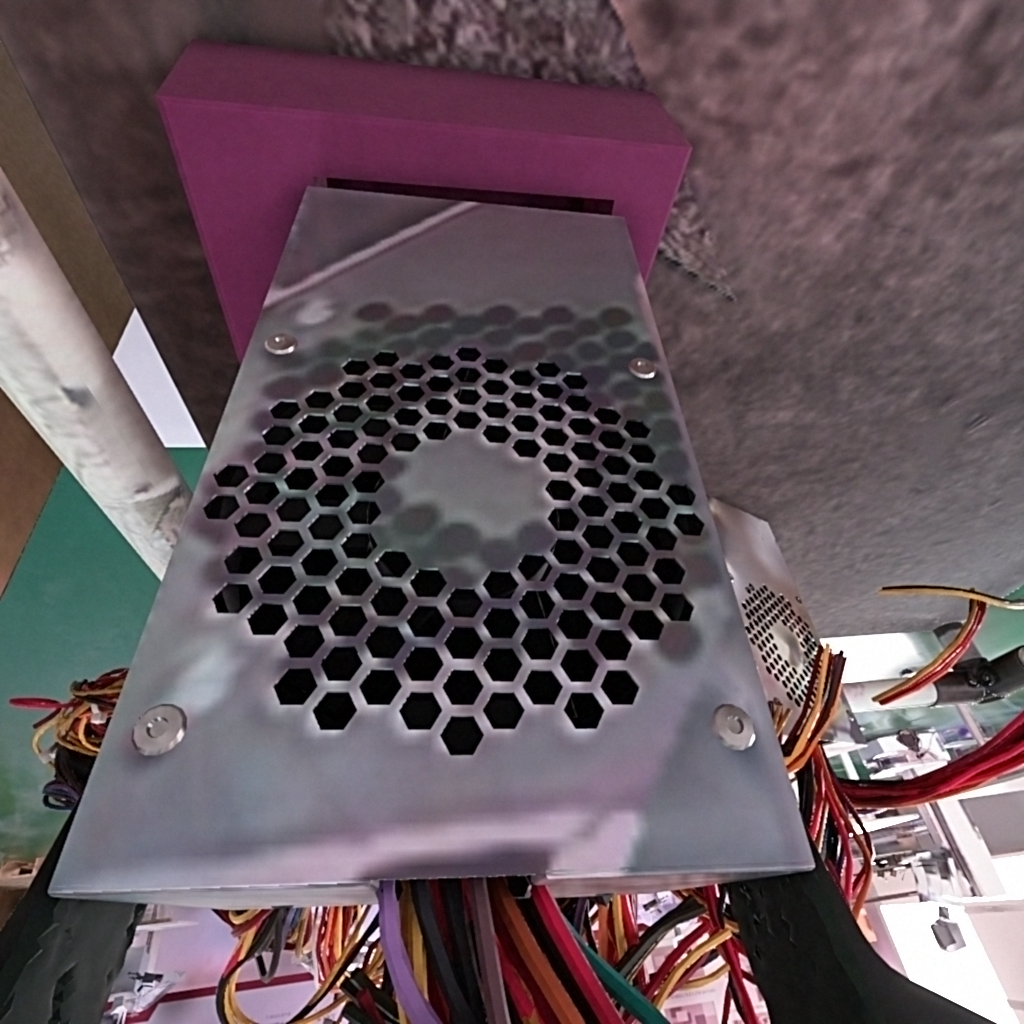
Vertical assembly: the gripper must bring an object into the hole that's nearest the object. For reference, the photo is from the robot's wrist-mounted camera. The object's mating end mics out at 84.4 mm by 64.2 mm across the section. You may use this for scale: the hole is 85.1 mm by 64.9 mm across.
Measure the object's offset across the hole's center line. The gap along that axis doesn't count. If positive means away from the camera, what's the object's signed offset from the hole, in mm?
-2.7 mm

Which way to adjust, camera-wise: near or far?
Far.

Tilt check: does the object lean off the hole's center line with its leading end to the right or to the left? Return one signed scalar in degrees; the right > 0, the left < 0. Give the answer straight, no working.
5

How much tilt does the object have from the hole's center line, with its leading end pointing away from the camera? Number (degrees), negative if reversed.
0

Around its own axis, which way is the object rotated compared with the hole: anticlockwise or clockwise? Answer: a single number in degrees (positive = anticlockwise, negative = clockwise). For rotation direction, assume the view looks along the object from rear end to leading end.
1

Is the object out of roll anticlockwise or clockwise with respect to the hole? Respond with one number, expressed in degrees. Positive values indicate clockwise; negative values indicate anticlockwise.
-1
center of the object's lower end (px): (465, 307)
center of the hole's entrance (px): (463, 293)
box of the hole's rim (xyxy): [310, 176, 616, 375]
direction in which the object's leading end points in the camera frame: [-0.04, -0.81, 0.59]
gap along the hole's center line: 11.2 mm
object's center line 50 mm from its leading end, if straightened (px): (478, 422)
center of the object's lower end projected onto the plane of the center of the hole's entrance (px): (462, 286)
